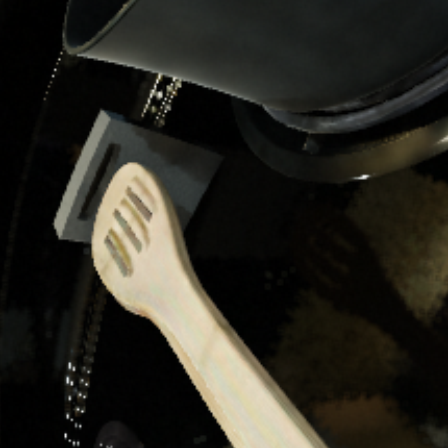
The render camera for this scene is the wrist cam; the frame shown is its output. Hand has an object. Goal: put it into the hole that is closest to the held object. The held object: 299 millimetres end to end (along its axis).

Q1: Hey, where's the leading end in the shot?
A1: (108, 195)

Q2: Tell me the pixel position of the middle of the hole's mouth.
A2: (100, 182)

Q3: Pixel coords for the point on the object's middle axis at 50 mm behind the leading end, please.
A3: (132, 234)

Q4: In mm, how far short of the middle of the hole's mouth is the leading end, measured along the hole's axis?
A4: Hard to tell at this size: roughly 0 to 23 mm. A closer look would settle it.

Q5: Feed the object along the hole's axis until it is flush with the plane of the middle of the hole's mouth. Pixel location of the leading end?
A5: (102, 187)

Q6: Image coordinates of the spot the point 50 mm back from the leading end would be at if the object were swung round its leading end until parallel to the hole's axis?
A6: (134, 234)

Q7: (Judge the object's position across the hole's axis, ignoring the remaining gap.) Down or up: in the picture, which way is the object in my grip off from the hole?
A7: down

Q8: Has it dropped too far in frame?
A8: Yes

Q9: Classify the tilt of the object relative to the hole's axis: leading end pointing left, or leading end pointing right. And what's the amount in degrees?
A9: Right, 1°
